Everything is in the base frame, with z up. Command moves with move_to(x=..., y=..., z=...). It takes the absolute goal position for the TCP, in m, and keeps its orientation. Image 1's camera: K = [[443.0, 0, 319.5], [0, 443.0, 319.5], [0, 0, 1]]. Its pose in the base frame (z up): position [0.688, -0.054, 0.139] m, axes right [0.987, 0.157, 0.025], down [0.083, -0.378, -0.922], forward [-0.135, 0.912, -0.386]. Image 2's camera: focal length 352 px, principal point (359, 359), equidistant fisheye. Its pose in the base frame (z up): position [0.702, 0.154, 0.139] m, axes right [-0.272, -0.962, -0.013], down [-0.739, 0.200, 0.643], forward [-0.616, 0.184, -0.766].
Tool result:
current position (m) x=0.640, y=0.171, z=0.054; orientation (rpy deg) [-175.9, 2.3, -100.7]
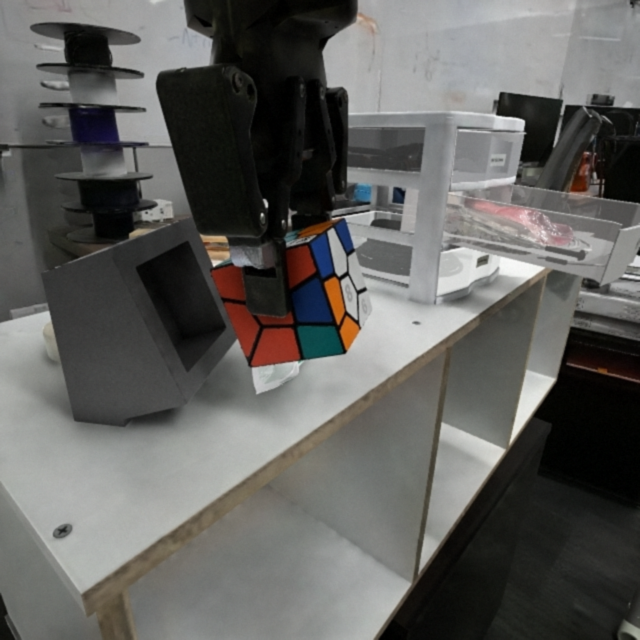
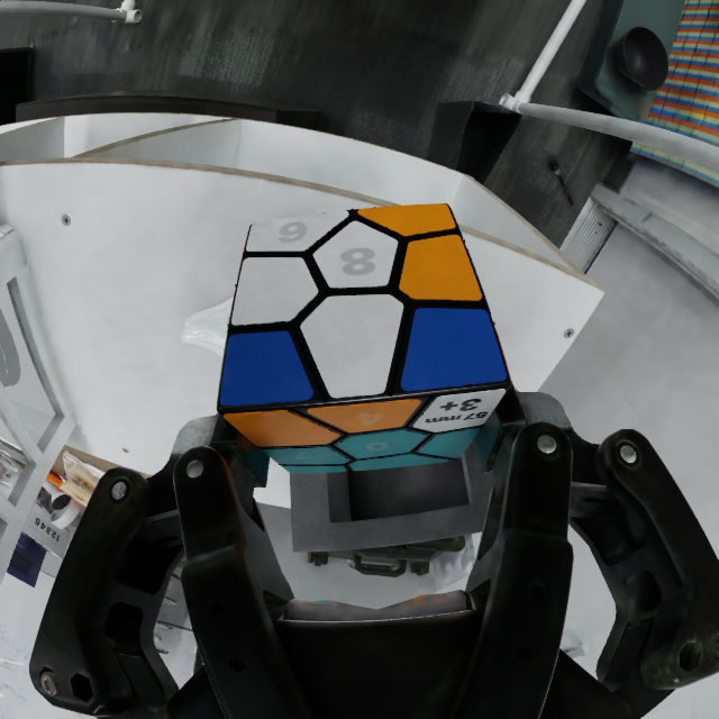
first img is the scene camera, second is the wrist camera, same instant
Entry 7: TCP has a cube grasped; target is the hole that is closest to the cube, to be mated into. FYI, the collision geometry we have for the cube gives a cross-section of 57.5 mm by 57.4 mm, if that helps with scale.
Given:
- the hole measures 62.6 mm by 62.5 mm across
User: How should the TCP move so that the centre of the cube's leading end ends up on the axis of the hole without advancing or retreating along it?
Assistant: move_to(x=0.636, y=0.171, z=0.064)
